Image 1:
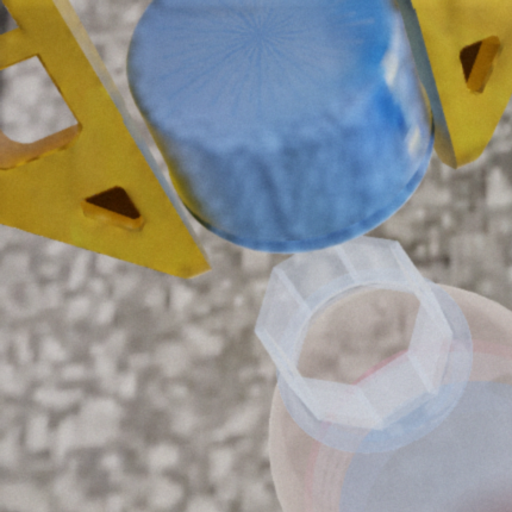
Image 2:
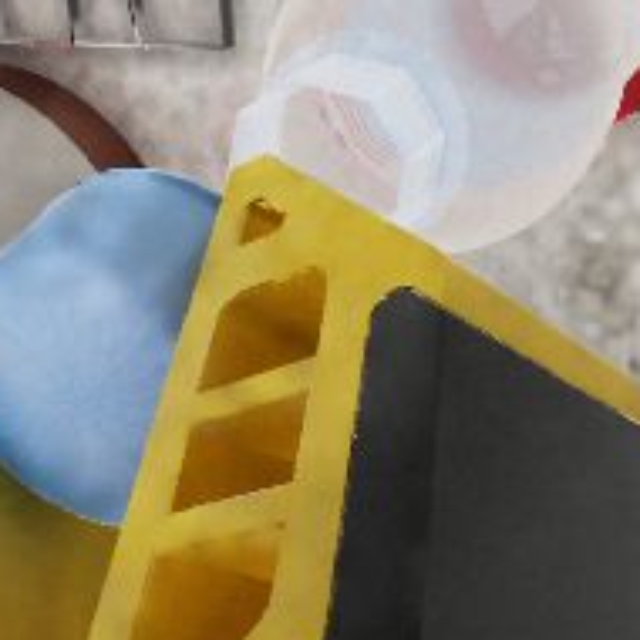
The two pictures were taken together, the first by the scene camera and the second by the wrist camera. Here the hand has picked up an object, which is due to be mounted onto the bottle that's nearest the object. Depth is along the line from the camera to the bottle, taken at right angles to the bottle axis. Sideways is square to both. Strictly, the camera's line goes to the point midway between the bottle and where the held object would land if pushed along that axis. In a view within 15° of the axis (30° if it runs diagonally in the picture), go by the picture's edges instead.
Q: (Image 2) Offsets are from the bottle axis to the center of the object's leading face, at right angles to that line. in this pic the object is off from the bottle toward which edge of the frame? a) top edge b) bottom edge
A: b
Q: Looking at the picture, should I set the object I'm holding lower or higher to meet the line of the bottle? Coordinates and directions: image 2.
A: higher
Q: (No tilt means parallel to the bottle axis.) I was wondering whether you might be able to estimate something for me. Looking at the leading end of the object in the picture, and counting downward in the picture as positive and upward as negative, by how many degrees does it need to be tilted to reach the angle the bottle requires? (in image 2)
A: +9°
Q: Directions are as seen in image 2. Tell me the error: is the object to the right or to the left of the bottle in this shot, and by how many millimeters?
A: To the left, 4.3 millimeters
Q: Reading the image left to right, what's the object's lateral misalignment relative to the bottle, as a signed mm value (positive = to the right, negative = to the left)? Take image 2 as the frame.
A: -4.3 mm
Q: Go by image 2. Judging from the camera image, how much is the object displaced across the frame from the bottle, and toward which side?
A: 4.3 mm toward the left
